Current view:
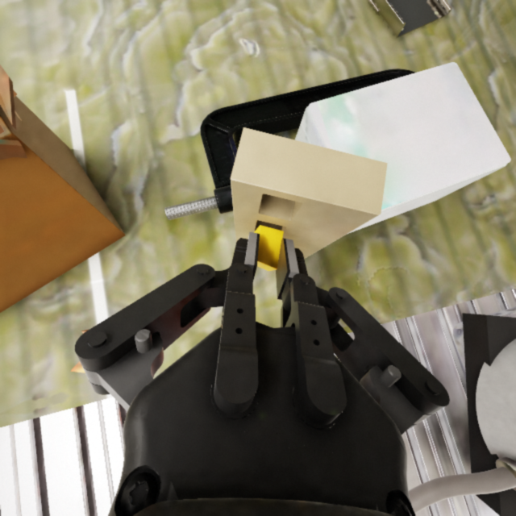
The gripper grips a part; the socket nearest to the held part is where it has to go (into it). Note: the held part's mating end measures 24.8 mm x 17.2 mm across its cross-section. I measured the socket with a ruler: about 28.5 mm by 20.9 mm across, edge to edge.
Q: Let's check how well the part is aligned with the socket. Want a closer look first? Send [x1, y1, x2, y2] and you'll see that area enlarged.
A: [230, 190, 330, 290]
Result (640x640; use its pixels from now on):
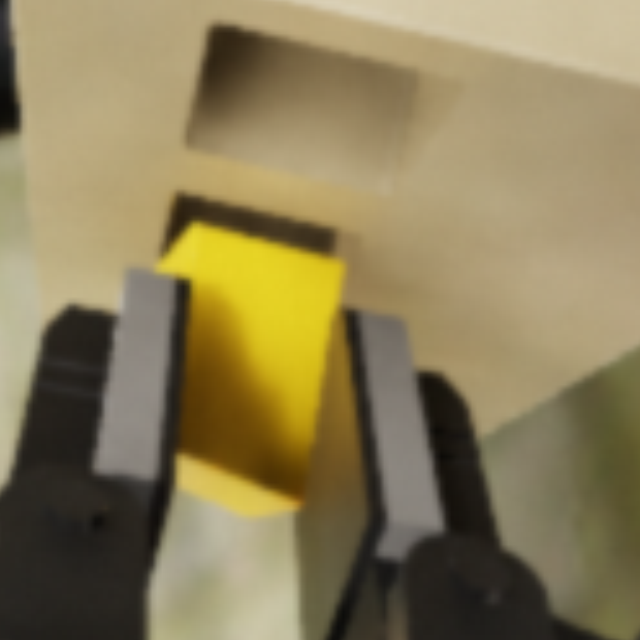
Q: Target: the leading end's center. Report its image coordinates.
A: (245, 265)
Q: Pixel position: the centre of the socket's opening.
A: (254, 251)
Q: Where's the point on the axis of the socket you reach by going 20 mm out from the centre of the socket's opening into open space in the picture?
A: (217, 418)
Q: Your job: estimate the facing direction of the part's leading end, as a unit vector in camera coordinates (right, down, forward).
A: [0.20, -0.97, 0.14]
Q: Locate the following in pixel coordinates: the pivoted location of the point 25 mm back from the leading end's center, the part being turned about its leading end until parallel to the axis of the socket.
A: (198, 478)
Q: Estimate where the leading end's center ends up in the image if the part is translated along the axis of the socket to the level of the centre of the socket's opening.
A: (249, 246)
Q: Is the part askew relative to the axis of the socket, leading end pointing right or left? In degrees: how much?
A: left, 1°
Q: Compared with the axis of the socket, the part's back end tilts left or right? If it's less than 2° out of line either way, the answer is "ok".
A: ok
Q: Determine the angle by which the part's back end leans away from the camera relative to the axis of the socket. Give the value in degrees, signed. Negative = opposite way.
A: 2
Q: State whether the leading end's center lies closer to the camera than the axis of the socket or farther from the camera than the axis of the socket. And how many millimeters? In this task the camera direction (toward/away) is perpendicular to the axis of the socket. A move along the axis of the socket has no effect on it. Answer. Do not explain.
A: closer, 1.6 mm
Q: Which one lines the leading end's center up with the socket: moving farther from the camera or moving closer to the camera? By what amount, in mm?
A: farther, 1.6 mm
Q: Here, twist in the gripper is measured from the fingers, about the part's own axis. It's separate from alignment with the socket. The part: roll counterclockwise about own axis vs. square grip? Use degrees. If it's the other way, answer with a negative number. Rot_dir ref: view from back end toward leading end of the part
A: -5
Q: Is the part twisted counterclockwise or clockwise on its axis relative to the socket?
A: clockwise
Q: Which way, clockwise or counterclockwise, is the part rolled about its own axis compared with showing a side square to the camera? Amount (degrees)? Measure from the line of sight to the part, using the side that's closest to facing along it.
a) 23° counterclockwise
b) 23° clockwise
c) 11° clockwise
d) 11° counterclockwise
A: c
